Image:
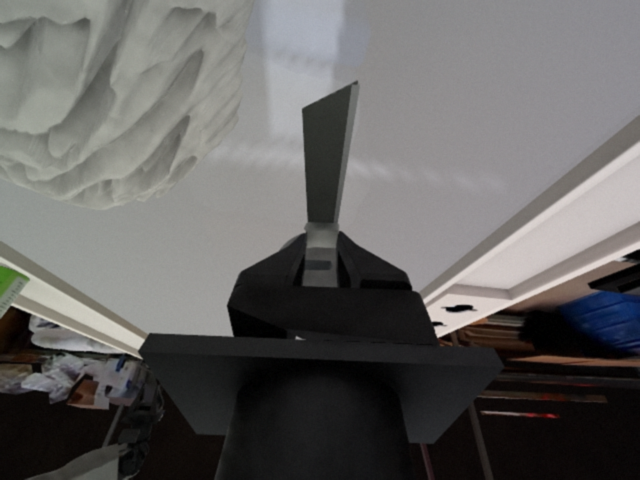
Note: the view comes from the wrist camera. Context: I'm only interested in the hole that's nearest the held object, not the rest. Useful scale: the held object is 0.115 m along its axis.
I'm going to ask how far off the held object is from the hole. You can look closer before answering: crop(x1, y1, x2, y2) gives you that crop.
crop(190, 140, 360, 310)
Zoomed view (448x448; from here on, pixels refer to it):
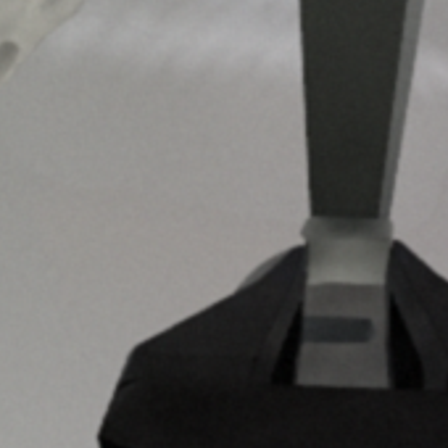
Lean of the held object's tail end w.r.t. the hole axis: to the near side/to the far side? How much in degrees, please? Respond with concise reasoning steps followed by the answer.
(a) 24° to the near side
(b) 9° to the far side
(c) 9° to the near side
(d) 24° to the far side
Leading end at (346, 277)
50 mm back along its center line: (353, 173)
If it were straight, that would be at (355, 145)
The difference has a component of 25.8 px to the near side
At about 3.51 px/mm, that's 25.8 / 3.51 = 7.4 mm
Its tail end leans asin(7.4 / 50) = 9° that way, so its leading end points to the far side
Final answer: c
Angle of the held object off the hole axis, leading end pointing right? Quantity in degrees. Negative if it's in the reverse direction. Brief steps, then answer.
Leading end at (346, 277)
50 mm back along its center line: (353, 173)
If it were straight, that would be at (355, 145)
The difference has a component of 0.7 px left
At about 4.82 px/mm, that's 0.7 / 4.82 = 0.1 mm
Its tail end leans asin(0.1 / 50) = 0° that way
Final answer: 0
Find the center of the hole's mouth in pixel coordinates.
(335, 330)
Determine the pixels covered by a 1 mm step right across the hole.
3.2
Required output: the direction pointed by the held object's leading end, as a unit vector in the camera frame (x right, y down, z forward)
[-0.02, 0.45, 0.89]
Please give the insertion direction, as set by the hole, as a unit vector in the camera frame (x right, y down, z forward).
[-0.03, 0.57, 0.82]
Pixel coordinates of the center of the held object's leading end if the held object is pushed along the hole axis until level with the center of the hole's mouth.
(343, 330)
